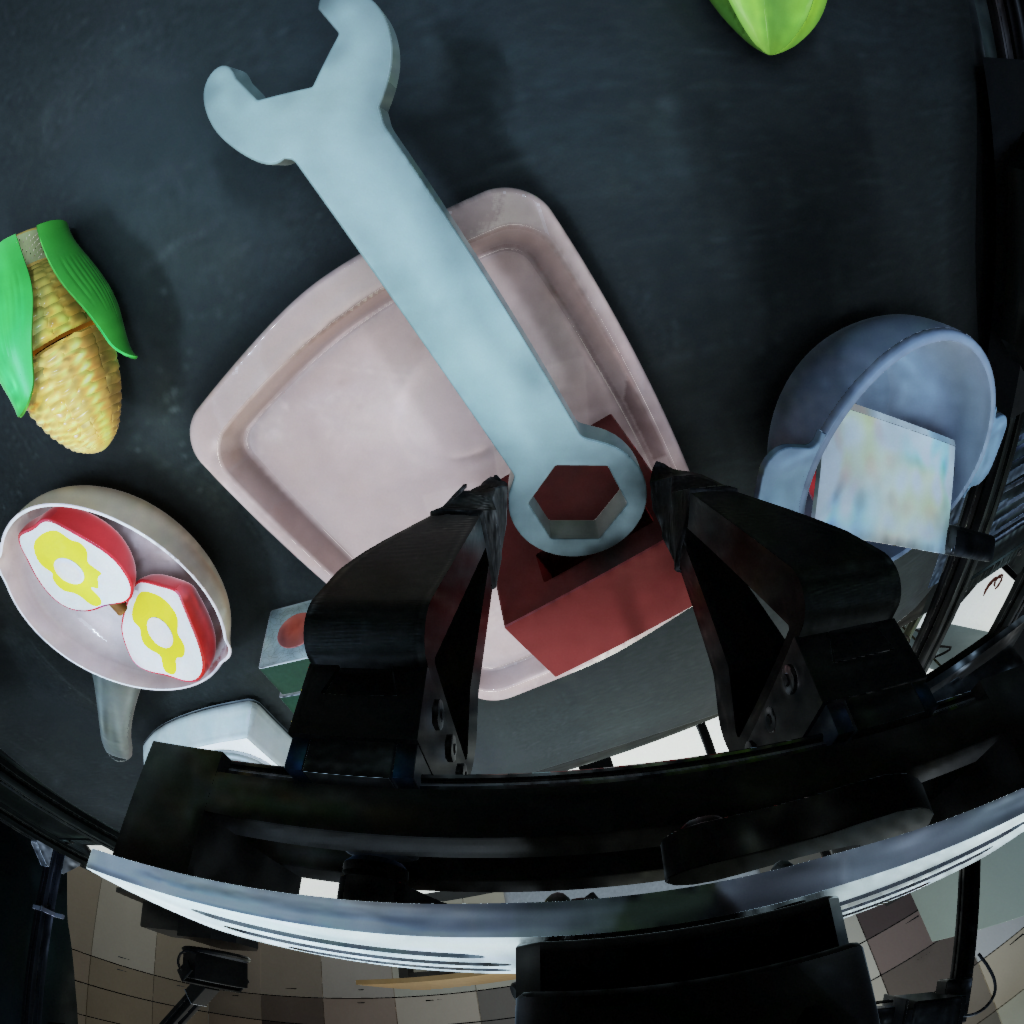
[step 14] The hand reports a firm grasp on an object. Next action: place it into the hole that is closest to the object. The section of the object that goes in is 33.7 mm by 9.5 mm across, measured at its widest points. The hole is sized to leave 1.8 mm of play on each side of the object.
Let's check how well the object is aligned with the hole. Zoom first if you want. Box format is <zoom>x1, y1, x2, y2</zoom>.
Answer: <zoom>340, 80, 890, 630</zoom>
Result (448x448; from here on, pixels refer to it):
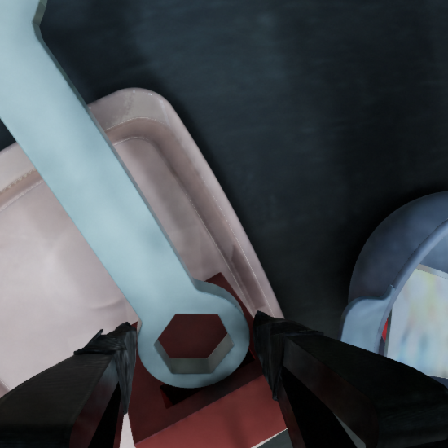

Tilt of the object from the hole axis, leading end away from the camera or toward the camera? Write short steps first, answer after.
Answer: Leading end at (215, 374)
50 mm back along its center line: (146, 262)
If it were straight, that would be at (147, 270)
The difference has a component of 7.4 px away from the camera
At about 1.48 px/mm, that's 7.4 / 1.48 = 5.0 mm
Its tail end leans asin(5.0 / 50) = 6° that way, so its leading end points toward the camera
Answer: toward

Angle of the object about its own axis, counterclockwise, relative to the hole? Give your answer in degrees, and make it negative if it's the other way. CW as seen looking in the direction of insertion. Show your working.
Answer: Across its leading end, its midline runs from (197, 382) to (234, 366)
Matched to the hole, that would run from (198, 384) to (233, 364)
So it's rolled about 6° clockwise
Answer: -6

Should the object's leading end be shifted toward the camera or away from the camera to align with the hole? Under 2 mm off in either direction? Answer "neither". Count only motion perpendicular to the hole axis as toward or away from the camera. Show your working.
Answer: Leading end at (215, 374), hole at (205, 373)
Gap along the axis ≈ 0.7 mm
Pushed straight in, it lands at (216, 375)
Its miss has a component of 7.7 px toward the camera
Scale that way ≈ 1.86 px/mm
Offset = 7.7 / 1.86 = 4.1 mm
Answer: away
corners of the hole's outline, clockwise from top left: (159, 386), (243, 338), (256, 359), (166, 409)
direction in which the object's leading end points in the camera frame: [0.51, 0.71, 0.49]
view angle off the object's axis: 53°
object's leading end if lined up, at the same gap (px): (205, 372)
